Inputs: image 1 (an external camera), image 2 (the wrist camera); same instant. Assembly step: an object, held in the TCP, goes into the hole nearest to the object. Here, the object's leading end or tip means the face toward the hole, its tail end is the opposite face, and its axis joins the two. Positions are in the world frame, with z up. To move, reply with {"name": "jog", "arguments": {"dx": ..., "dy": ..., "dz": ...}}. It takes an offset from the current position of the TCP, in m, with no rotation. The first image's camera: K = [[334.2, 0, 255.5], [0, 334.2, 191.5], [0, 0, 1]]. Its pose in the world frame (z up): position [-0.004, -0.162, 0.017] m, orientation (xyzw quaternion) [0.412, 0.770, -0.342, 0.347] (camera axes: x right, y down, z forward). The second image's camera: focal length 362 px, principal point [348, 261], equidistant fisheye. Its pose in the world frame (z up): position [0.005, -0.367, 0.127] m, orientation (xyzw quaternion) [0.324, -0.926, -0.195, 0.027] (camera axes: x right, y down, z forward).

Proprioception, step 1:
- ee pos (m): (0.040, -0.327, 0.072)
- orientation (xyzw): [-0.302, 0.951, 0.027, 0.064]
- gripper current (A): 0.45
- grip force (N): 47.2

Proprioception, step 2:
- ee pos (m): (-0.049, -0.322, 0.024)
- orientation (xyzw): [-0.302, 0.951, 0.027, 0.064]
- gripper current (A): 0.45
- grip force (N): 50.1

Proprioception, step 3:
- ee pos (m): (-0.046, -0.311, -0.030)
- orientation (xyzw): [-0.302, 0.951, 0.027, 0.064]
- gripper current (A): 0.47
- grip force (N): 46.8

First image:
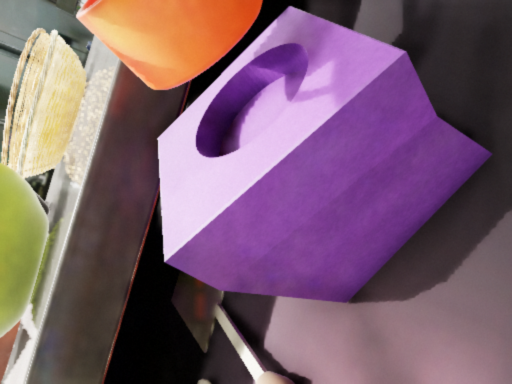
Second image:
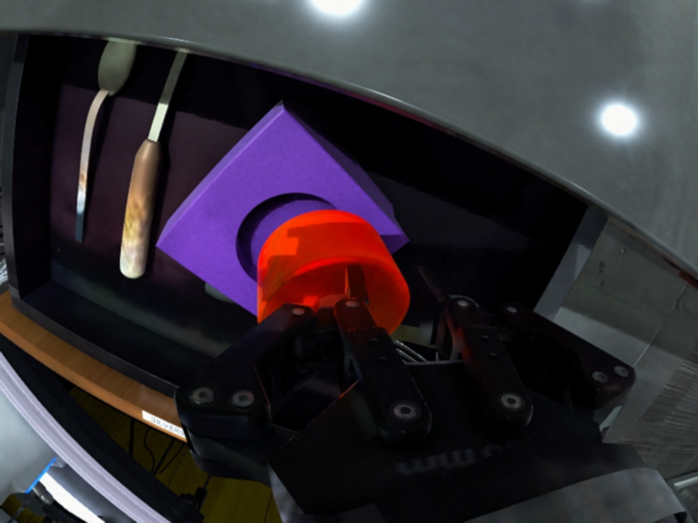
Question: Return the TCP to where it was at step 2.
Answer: {"name": "jog", "arguments": {"dx": -0.003, "dy": -0.011, "dz": 0.054}}
